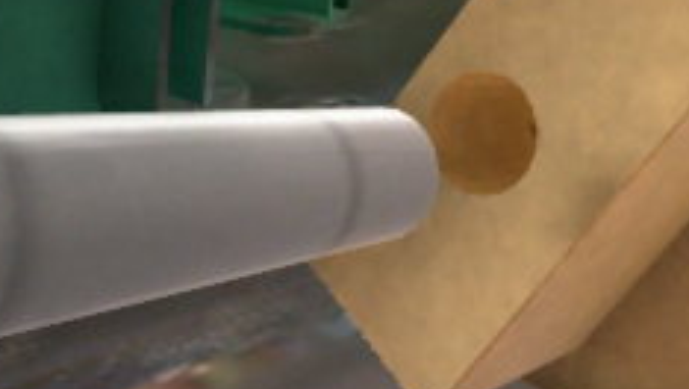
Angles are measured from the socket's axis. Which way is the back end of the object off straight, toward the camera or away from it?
Toward the camera, by 4°.

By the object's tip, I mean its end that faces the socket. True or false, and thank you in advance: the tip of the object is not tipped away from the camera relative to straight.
False

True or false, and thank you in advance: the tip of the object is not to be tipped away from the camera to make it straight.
True

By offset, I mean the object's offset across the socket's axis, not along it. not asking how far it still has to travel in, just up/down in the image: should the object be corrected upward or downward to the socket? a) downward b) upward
b

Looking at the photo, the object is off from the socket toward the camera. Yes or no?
No
